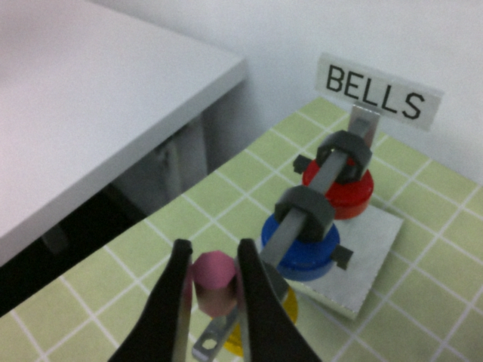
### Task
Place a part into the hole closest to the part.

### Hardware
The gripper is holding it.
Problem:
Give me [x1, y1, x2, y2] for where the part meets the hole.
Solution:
[180, 262, 280, 362]
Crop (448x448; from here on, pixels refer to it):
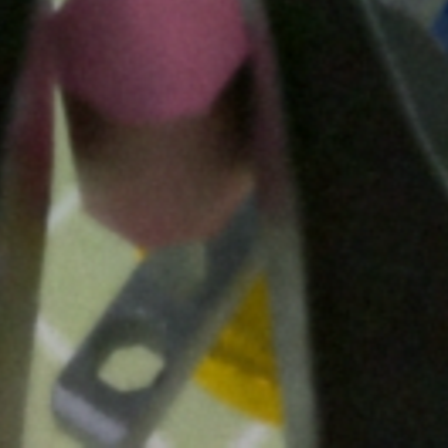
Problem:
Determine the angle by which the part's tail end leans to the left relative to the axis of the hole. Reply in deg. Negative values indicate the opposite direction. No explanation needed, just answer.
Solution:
0
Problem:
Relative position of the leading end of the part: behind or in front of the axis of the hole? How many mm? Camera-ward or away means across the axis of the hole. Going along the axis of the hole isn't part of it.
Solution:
Behind, 4 mm
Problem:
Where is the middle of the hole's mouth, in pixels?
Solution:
(129, 353)
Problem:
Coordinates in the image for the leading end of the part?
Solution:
(179, 291)
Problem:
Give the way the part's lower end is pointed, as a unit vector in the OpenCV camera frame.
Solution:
[0.01, 0.66, 0.75]
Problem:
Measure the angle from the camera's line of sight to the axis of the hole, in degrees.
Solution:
22°
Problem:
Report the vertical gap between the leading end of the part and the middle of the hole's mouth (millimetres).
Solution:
2 mm
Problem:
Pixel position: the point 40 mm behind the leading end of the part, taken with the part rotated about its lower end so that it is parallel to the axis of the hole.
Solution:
(159, 85)
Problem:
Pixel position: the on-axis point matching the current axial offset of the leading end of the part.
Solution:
(128, 345)
